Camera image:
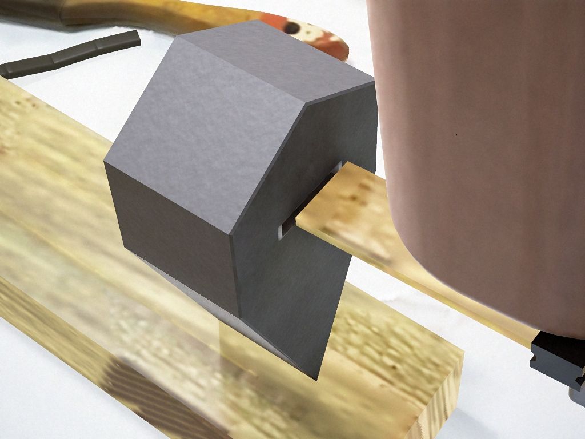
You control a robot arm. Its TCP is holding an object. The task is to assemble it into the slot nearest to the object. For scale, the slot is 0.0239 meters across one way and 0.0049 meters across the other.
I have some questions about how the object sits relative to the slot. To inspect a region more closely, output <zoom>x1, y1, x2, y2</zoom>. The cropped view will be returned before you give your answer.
<zoom>250, 100, 410, 260</zoom>
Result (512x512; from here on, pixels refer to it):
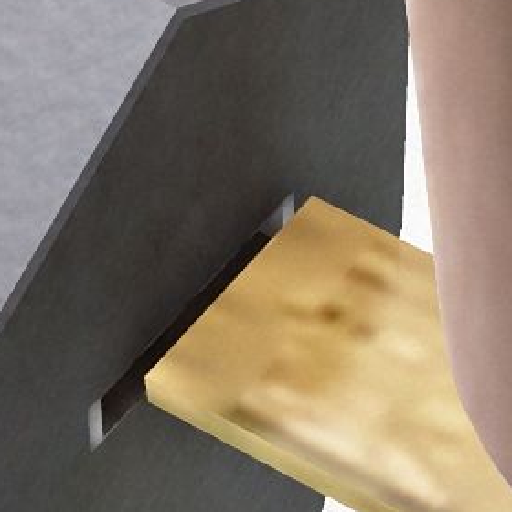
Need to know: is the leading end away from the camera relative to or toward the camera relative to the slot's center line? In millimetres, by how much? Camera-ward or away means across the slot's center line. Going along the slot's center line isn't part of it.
1.0 mm toward
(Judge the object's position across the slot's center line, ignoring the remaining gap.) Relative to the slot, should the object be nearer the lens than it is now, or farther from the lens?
Farther
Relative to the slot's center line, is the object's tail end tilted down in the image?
no
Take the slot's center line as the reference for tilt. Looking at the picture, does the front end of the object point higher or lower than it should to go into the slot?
lower
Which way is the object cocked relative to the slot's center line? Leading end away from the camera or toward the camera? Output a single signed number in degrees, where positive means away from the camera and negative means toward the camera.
+3
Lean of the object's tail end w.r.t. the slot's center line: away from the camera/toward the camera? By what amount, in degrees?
3° toward
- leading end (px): [231, 297]
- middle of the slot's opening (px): [194, 319]
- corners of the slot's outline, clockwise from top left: [282, 204], [283, 244], [103, 437], [100, 398]
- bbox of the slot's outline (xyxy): [100, 204, 283, 437]
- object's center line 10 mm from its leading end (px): [336, 350]
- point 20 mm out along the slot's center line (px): [405, 437]
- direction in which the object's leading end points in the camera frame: [-0.79, -0.42, 0.44]
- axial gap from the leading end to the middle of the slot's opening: 2.2 mm
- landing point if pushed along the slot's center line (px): [208, 284]
